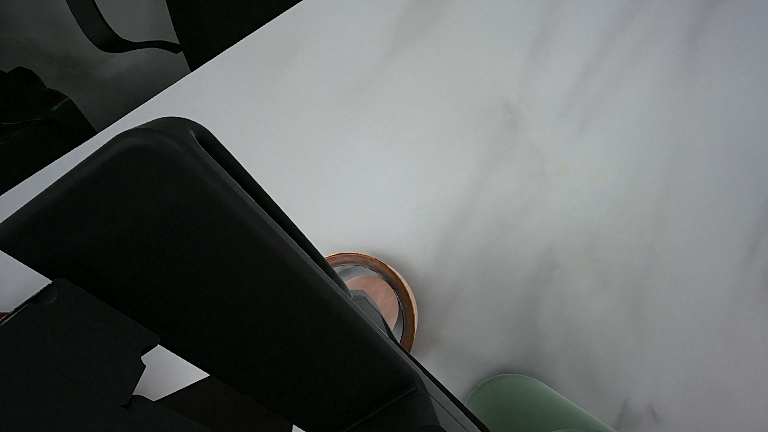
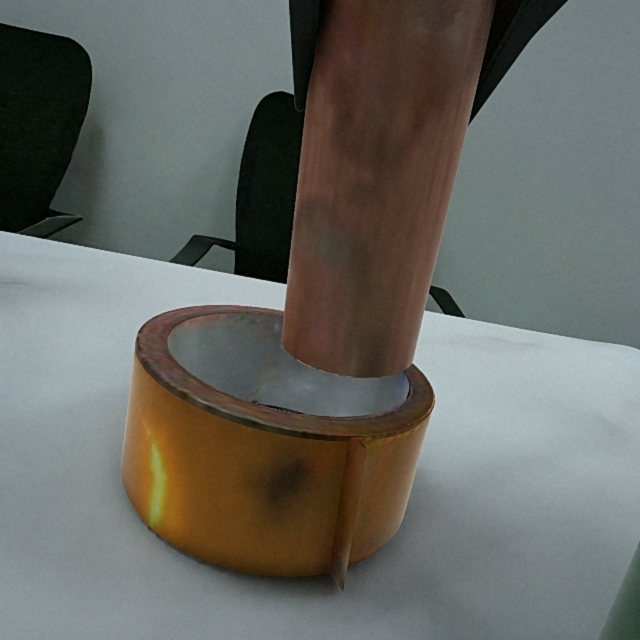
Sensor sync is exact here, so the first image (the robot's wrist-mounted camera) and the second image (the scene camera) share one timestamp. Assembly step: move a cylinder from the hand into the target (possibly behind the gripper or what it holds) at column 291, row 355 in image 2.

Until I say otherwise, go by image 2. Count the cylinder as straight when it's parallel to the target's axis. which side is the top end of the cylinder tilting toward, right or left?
left

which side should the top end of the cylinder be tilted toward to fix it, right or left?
right

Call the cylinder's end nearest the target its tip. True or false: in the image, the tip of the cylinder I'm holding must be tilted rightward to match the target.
False

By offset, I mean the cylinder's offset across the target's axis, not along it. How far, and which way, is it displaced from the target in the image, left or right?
16.8 mm right

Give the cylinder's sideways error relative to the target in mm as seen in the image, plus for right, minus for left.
+16.8 mm

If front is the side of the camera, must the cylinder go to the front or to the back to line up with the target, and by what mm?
To the front, 4.6 mm.

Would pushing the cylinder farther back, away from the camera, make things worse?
Yes

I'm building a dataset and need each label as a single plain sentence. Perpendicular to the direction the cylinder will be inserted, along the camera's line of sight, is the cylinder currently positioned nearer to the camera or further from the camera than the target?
It is positioned further from the camera.

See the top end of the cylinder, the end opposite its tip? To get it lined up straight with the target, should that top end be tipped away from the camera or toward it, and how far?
Away from the camera, 6 degrees.

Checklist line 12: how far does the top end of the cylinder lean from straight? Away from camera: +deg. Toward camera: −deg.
-6°

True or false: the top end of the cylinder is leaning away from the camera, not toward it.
False
